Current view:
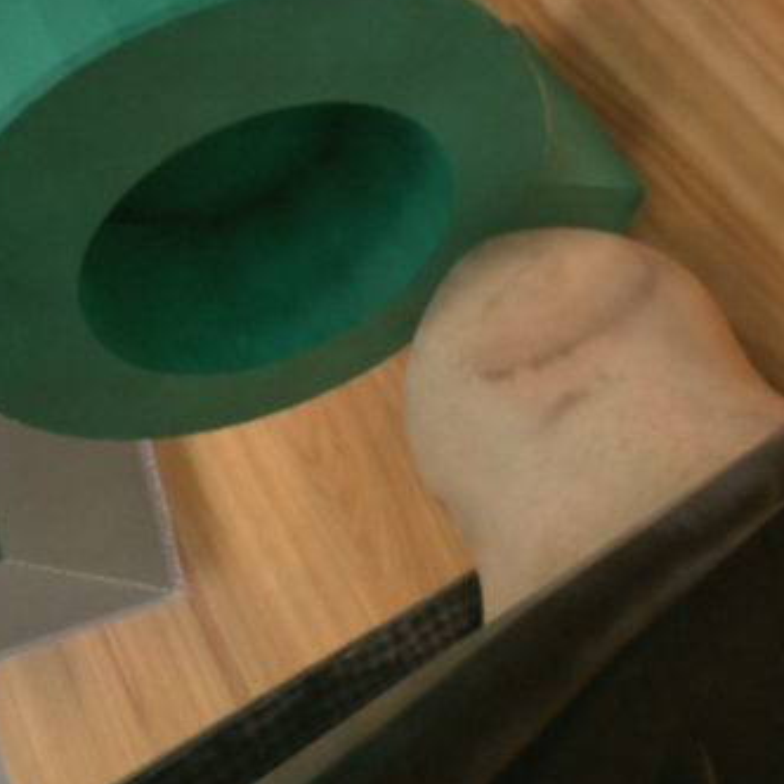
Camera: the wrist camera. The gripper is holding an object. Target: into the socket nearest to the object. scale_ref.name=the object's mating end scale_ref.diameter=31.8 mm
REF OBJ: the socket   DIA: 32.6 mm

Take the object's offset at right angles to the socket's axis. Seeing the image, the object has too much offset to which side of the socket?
The right
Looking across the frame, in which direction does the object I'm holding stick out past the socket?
To the right.
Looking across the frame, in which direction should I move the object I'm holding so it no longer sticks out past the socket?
To the left.
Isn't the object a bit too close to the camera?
No
